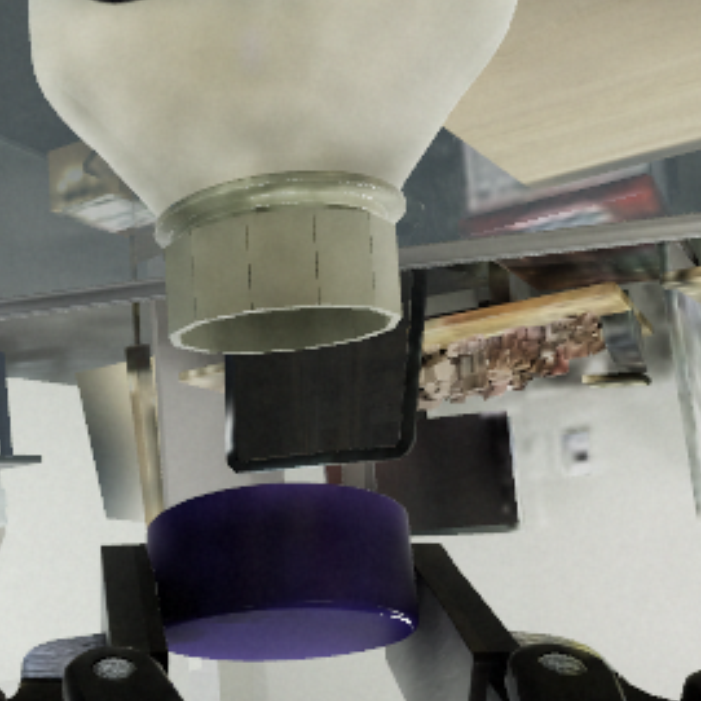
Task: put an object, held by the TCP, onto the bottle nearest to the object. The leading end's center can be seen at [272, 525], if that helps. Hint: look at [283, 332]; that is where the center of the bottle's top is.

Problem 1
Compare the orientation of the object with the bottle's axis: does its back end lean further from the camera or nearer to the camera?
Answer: Nearer
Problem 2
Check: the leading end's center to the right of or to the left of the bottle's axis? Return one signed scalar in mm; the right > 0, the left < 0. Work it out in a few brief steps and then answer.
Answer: Leading end at [272, 525], bottle at [283, 332]
Gap along the axis ≈ 30.4 mm
Pushed straight on, it lands at [259, 333]
Its miss has a component of 23.9 px to the left
Scale that way ≈ 6.42 px/mm
Offset = 23.9 / 6.42 = 3.7 mm
Final answer: -3.7
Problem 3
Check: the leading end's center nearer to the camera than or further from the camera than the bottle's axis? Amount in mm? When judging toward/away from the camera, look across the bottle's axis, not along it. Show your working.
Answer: Leading end at [272, 525], bottle at [283, 332]
Gap along the axis ≈ 30.4 mm
Pushed straight on, it lands at [259, 333]
Its miss has a component of 0.8 px nearer to the camera
Scale that way ≈ 1.25 px/mm
Offset = 0.8 / 1.25 = 0.6 mm
Final answer: 0.6 mm nearer
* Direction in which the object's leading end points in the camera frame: [-0.02, -0.94, 0.34]
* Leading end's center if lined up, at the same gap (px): [296, 524]
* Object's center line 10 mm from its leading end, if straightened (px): [276, 590]
